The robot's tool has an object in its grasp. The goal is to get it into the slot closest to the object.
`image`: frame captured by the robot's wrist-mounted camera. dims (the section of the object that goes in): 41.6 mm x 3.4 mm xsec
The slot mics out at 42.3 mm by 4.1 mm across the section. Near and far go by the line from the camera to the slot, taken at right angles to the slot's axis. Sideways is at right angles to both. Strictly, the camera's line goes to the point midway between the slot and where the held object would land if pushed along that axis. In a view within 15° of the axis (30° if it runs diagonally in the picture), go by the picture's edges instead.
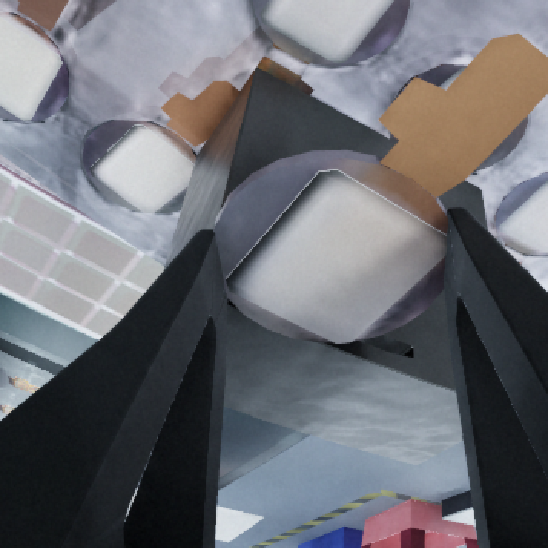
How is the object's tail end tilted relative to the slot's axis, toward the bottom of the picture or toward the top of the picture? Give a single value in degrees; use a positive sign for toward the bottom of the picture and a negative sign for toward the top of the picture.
-3
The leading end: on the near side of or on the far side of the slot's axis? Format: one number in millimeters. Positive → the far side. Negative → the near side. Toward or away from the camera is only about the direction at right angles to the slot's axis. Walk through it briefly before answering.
Leading end at [270, 325], slot at [334, 323]
Gap along the axis ≈ 6.7 mm
Pushed straight in, it lands at [254, 341]
Its miss has a component of 71.0 px to the near side
Scale that way ≈ 3.6 px/mm
Offset = 71.0 / 3.6 = 19.7 mm
So: -19.7
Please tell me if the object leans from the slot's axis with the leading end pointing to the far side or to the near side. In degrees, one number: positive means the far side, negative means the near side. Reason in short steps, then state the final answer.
Leading end at [270, 325]
50 mm back along its center line: [441, 139]
If it were straight, that would be at [438, 160]
The difference has a component of 19.5 px to the far side
At about 3.27 px/mm, that's 19.5 / 3.27 = 6.0 mm
Its tail end leans asin(6.0 / 50) = 7° that way, so its leading end points to the near side
So: -7
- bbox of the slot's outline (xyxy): [246, 281, 413, 357]
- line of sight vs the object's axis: 48°
